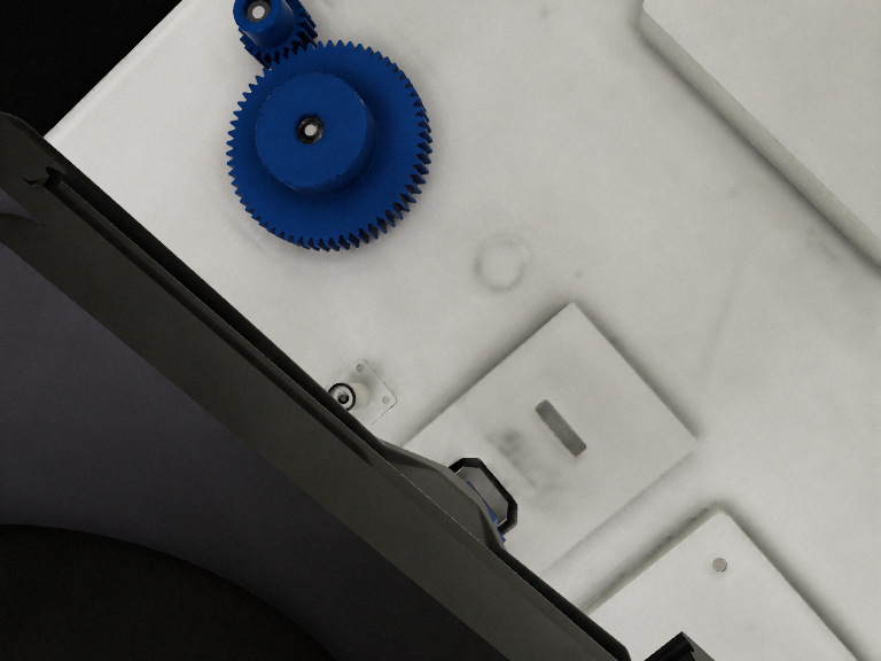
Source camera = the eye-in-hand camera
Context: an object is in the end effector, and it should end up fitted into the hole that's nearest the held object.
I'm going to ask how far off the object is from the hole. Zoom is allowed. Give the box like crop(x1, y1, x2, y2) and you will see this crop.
crop(410, 440, 550, 580)
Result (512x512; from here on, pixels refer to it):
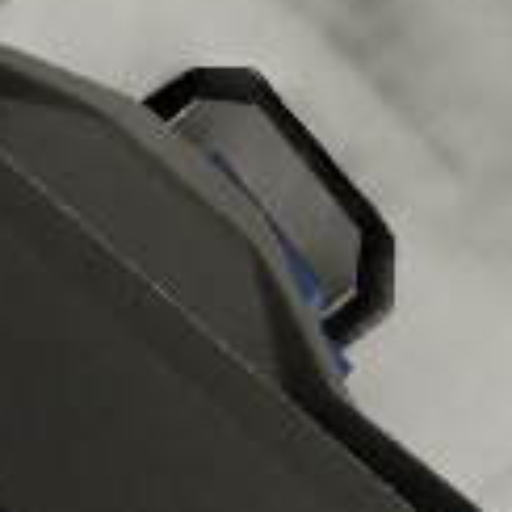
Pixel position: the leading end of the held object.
(220, 256)
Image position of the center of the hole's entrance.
(258, 209)
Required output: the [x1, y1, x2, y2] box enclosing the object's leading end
[91, 141, 323, 394]
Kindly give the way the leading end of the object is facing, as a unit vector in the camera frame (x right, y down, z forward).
[0.29, 0.02, 0.96]
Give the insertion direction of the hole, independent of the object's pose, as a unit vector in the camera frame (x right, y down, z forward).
[0.20, 0.08, 0.98]
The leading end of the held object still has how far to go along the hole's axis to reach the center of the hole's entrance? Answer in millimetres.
Can't tell exactly from nearly end-on: probably 10 to 31 mm. A look from the side would settle it.
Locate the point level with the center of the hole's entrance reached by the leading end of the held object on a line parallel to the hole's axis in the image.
(265, 211)
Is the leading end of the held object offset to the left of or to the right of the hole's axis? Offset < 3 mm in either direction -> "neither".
neither
